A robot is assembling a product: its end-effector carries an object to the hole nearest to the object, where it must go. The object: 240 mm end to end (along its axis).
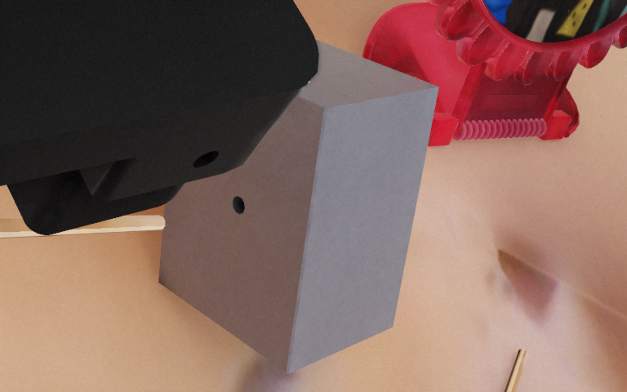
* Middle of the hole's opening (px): (238, 205)
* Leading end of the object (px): (159, 222)
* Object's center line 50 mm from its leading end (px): (16, 227)
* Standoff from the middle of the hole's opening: 24.9 mm
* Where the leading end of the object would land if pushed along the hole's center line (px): (231, 203)

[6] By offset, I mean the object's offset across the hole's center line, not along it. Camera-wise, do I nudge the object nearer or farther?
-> nearer

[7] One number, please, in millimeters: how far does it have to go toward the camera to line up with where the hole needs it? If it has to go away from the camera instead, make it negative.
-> +2.8 mm

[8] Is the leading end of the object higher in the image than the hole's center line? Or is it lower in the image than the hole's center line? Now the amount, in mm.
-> Higher, 0.9 mm

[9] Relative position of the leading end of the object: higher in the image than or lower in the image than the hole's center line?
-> Higher

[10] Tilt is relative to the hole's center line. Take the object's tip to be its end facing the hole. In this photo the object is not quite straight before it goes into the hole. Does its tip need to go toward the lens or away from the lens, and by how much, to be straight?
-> Toward the lens, 19°

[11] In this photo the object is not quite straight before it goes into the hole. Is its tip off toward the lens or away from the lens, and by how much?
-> Away from the lens, 19°

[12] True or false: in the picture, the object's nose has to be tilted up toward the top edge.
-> True

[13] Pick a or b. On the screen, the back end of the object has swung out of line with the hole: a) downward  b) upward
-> b
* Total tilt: 21°
